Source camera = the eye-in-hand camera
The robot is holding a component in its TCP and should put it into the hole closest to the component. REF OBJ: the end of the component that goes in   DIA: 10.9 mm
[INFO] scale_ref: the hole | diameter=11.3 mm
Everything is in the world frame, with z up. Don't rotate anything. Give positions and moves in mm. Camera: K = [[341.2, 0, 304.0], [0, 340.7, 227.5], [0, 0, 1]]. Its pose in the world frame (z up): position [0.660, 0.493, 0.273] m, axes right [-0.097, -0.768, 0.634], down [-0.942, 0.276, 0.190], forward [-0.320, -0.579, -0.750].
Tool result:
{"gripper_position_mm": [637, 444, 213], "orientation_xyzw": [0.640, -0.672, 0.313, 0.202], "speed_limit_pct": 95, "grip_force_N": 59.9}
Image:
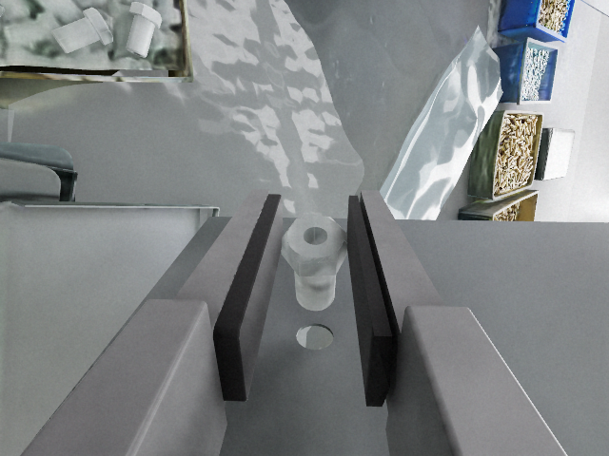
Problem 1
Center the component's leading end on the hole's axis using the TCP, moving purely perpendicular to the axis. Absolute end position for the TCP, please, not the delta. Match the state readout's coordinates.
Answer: [637, 444, 213]
